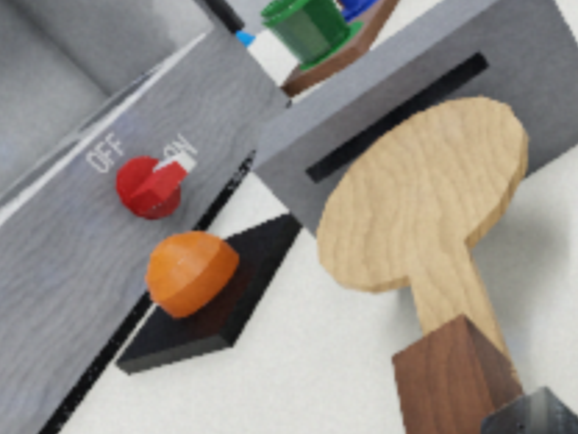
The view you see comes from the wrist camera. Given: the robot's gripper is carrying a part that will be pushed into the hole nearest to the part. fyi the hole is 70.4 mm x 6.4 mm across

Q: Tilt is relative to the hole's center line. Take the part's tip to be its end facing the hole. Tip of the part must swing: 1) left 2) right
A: 2
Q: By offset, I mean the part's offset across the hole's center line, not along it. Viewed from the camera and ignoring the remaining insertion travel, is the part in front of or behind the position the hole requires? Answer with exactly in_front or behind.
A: behind
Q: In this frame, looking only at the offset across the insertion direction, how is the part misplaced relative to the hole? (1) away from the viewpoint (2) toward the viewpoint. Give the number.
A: 1
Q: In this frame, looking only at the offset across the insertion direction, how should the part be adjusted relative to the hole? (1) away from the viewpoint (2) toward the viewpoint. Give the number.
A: 2
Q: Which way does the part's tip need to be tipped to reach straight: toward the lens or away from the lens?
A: Away from the lens, by 7.4°.
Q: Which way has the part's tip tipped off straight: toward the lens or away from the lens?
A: Toward the lens, by 7.4°.
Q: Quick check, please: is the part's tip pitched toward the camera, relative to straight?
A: Yes
